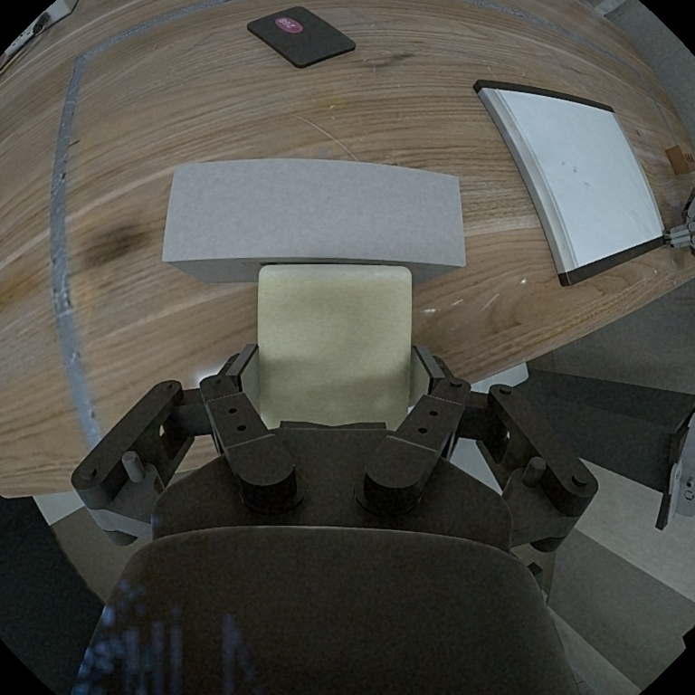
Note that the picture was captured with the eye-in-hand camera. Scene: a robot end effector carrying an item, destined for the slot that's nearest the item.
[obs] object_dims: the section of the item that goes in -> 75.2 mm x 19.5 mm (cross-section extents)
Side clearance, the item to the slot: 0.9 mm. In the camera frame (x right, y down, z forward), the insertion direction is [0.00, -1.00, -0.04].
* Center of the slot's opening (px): (336, 267)
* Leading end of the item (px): (338, 266)
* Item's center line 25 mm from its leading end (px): (337, 317)
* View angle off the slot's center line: 77.8°
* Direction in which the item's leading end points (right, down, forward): [0.01, -1.00, -0.06]
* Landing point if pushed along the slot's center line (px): (338, 264)
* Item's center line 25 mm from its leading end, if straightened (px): (337, 317)
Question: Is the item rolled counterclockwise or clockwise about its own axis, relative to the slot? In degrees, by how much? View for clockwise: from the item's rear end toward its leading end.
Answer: 7.0° counterclockwise
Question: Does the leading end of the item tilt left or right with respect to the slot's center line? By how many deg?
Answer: 0.5° right
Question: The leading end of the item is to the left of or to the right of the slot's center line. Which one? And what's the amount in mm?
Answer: 0.7 mm right
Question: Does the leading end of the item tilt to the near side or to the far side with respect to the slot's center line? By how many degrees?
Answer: 1.2° to the near side
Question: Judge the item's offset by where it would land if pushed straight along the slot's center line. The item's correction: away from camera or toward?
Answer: Away from the camera.
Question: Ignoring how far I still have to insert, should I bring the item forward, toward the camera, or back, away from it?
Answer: I should bring it back.
